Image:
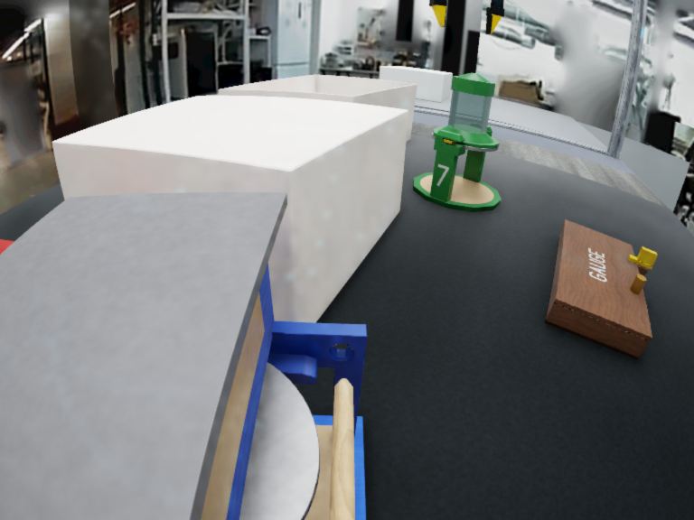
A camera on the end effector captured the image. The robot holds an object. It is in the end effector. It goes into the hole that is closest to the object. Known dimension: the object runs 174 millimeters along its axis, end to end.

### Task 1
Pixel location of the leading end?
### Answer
(343, 380)
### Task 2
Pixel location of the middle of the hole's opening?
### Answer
(341, 352)
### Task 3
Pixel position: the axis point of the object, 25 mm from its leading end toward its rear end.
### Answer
(343, 421)
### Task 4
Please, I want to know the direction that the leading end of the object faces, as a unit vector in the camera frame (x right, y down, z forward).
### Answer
[0.00, -0.37, 0.93]
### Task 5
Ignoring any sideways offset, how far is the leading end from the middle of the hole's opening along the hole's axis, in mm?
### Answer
11.5 mm
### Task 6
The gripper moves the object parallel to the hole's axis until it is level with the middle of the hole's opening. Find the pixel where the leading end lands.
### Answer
(344, 361)
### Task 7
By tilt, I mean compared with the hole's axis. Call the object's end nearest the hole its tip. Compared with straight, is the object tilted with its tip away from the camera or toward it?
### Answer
It's tilted with its tip away from the camera.
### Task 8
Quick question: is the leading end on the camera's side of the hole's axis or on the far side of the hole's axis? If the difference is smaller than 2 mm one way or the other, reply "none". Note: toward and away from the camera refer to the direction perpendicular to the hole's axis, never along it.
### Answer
far side
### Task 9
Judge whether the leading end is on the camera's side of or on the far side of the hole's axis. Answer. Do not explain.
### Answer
far side
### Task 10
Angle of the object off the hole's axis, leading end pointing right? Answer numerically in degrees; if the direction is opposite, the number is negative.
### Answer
0
